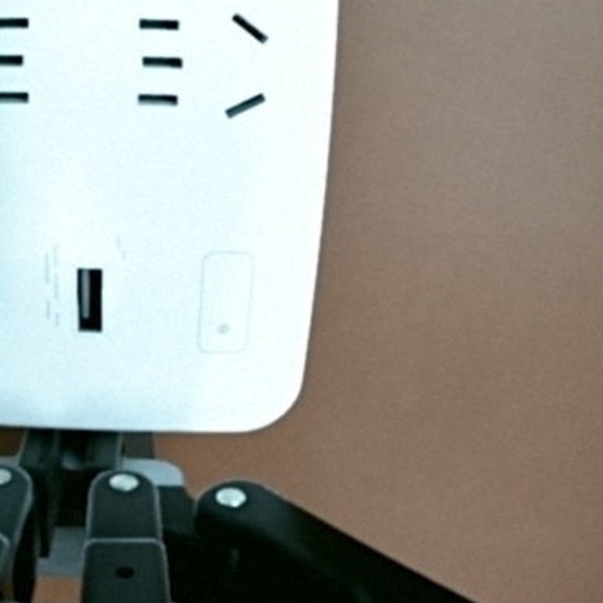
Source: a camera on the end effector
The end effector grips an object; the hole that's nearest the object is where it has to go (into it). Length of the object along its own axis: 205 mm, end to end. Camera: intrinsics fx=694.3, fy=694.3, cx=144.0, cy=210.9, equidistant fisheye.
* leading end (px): (78, 460)
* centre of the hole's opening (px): (81, 494)
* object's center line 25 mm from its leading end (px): (76, 369)
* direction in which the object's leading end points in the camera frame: [-0.03, 0.96, 0.28]
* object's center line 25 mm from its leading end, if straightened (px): (75, 365)
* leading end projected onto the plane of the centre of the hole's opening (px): (80, 494)
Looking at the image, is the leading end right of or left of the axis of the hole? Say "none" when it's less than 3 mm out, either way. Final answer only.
none
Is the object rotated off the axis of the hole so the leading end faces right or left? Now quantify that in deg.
left, 1°
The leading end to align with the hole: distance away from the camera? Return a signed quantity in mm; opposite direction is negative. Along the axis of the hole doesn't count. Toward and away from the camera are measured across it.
0
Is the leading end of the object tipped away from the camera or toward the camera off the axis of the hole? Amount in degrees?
away, 4°
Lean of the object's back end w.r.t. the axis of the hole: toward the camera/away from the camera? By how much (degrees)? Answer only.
toward, 4°
